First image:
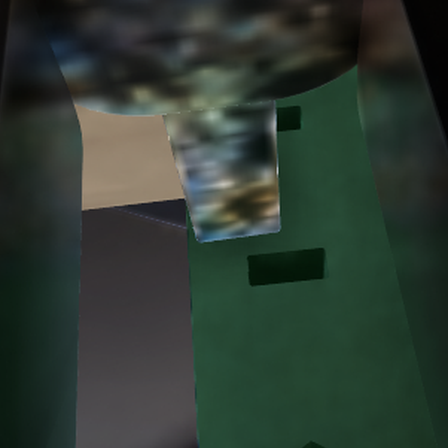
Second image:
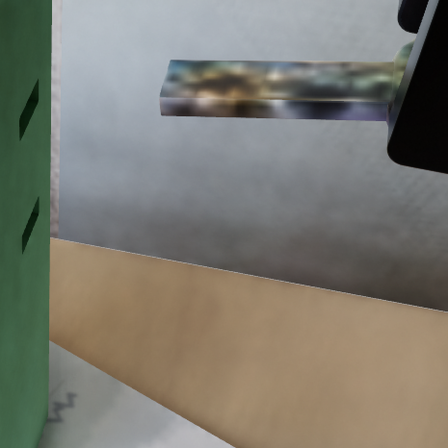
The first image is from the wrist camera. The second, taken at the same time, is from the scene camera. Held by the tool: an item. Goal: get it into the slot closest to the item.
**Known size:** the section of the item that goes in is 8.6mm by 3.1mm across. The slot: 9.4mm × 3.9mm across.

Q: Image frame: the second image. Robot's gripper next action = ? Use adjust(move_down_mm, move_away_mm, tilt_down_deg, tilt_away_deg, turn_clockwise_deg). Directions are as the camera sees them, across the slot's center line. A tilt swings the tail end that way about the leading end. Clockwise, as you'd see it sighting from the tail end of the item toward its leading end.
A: adjust(6.0, -1.9, 9, 7, 2)
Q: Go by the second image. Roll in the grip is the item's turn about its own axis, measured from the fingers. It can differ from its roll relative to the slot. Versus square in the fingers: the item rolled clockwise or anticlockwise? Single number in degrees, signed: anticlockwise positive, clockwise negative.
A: 0.9
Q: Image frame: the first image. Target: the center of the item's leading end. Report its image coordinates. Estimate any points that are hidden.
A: [237, 222]
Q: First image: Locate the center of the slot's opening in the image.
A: [287, 266]
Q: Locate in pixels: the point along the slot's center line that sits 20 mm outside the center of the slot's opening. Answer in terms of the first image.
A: [282, 171]
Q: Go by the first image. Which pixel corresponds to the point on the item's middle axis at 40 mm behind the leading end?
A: [207, 8]
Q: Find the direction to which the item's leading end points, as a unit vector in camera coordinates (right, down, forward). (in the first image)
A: [0.06, 0.56, 0.83]
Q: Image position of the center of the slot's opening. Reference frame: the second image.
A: [29, 109]
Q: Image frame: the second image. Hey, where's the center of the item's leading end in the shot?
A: [165, 87]
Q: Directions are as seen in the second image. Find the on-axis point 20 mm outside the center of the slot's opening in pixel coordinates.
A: [175, 136]
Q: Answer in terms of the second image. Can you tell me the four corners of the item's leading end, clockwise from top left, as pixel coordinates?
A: [170, 58], [172, 77], [160, 116], [158, 97]
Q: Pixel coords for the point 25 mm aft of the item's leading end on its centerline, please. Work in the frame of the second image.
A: [359, 91]
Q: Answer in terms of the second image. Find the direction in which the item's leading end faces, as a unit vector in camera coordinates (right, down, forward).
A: [-0.97, -0.08, 0.25]
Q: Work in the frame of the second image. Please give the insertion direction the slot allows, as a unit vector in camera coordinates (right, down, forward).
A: [-0.97, -0.21, 0.10]
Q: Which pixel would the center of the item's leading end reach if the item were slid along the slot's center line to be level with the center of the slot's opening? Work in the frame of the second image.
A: [39, 64]
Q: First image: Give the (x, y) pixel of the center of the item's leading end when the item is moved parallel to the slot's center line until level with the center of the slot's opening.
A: [246, 301]
